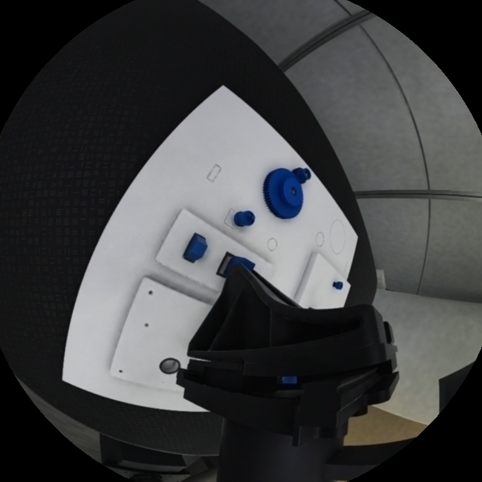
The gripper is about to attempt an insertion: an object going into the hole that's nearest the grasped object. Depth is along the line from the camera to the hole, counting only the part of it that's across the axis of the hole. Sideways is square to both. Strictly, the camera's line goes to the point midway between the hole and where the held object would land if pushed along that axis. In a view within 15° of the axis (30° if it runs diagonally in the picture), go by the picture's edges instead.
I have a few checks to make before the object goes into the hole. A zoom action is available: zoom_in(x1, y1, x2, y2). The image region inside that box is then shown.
zoom_in(180, 210, 280, 310)
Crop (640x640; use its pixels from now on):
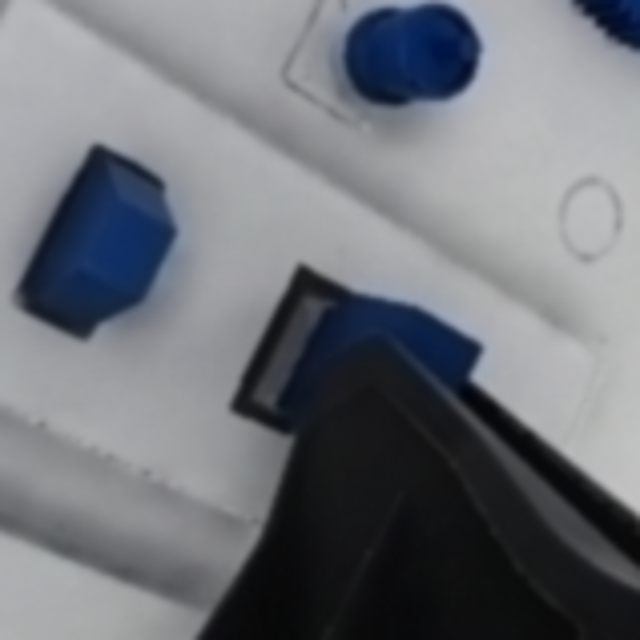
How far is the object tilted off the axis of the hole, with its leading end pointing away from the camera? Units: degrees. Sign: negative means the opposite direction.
1.6
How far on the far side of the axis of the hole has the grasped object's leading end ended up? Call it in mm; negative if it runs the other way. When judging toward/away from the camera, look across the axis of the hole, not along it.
1.7
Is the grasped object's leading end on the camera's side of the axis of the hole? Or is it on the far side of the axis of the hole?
far side
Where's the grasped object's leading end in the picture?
[321, 367]
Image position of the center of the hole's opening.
[305, 357]
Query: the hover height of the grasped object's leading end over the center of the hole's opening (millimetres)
2.3 mm
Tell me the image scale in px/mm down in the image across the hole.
6.8
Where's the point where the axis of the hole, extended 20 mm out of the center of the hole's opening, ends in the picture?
[375, 379]
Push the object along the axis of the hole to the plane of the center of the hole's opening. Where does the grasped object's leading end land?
[313, 365]
